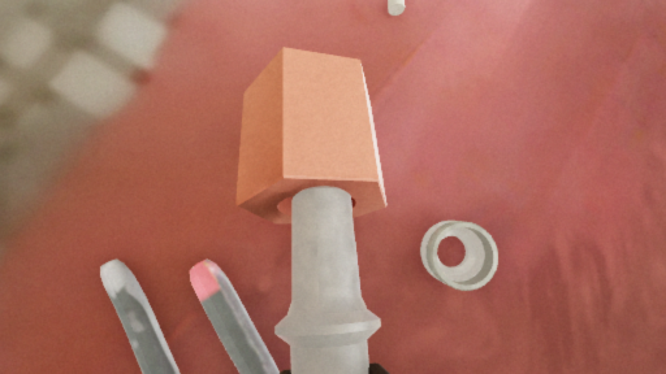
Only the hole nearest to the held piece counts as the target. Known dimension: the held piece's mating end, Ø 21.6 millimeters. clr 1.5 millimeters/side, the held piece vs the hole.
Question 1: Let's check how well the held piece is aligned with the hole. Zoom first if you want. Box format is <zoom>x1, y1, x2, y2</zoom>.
<zoom>160, 44, 490, 374</zoom>
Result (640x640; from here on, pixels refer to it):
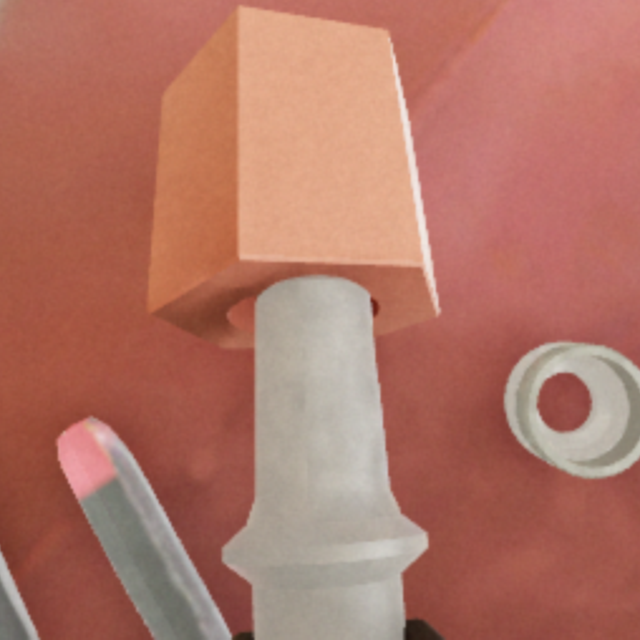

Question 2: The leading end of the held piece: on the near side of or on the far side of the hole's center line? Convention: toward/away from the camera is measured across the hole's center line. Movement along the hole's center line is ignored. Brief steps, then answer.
Leading end at (312,296), hole at (304,315)
Gap along the axis ≈ 0.7 mm
Pushed straight in, it lands at (312,291)
Its miss has a component of 23.0 px to the near side
Scale that way ≈ 2.18 px/mm
Offset = 23.0 / 2.18 = 10.6 mm
Answer: Near side

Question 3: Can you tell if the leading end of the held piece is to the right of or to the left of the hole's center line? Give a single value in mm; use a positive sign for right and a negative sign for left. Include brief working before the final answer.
Leading end at (312,296), hole at (304,315)
Gap along the axis ≈ 0.7 mm
Pushed straight in, it lands at (312,291)
Its miss has a component of 9.6 px right
Scale that way ≈ 6.51 px/mm
Offset = 9.6 / 6.51 = 1.5 mm
Answer: +1.5
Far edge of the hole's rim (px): (306,336)
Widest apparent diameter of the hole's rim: 152 px
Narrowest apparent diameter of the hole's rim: 48 px
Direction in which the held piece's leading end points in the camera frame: [-0.07, -0.91, 0.41]
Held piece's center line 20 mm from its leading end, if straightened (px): (321,441)
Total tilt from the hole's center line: 2 degrees
